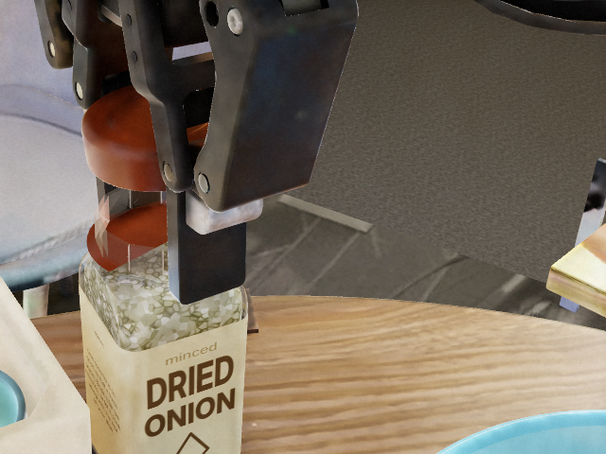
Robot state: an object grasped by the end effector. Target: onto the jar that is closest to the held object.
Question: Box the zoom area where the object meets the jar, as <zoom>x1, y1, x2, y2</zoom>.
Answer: <zoom>30, 70, 260, 300</zoom>
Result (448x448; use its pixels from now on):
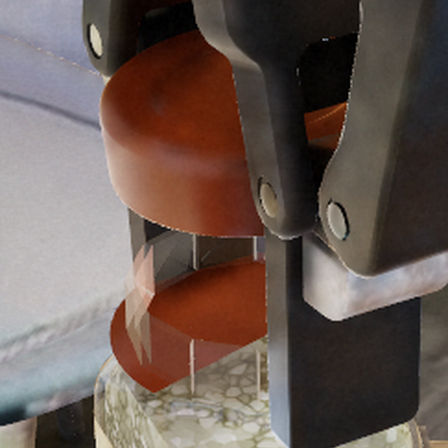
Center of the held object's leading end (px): [264, 157]
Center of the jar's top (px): [255, 277]
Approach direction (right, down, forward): [-0.07, 0.82, 0.56]
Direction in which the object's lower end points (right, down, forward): [0.04, 0.83, 0.56]
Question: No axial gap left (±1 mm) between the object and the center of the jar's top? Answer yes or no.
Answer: No
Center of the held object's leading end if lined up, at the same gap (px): [255, 163]
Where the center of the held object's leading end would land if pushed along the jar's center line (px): [265, 271]
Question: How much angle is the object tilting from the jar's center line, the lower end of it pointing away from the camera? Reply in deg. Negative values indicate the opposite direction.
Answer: -1
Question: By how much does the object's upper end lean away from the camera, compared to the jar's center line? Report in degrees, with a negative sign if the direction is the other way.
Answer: 1
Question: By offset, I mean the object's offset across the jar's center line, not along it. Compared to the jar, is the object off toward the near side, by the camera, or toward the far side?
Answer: Toward the far side, 1.7 mm.
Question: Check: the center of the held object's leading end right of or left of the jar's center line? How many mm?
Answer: Right, 1.4 mm
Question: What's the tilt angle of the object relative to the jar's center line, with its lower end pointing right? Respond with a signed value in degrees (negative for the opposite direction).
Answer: 6
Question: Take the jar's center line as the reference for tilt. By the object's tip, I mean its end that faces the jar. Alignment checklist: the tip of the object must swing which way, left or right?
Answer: left
